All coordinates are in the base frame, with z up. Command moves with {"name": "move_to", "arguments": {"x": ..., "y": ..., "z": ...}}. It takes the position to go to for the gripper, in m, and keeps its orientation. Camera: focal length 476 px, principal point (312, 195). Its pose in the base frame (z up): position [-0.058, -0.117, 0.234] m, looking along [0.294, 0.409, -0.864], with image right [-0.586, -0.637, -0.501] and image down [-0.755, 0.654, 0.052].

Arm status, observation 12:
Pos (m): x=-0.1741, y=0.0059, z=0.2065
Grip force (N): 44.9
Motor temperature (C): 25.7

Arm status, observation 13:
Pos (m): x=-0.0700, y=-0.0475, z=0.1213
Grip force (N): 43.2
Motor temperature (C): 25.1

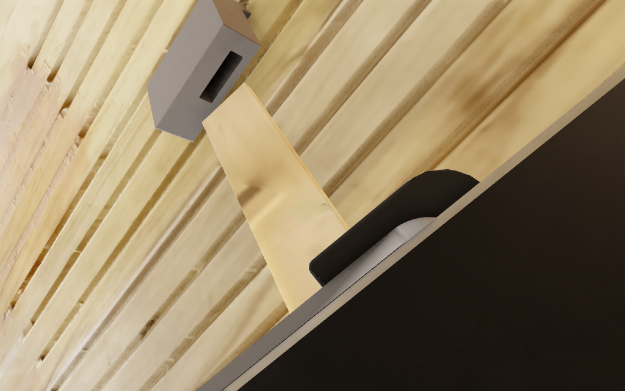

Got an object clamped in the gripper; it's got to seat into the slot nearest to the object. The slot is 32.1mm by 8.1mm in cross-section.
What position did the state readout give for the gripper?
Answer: x=-0.0700, y=-0.0475, z=0.1213
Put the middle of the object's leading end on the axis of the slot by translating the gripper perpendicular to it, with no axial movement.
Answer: {"name": "move_to", "arguments": {"x": -0.0704, "y": -0.0498, "z": 0.1202}}
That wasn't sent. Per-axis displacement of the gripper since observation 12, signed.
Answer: x=0.1041, y=-0.0534, z=-0.0852
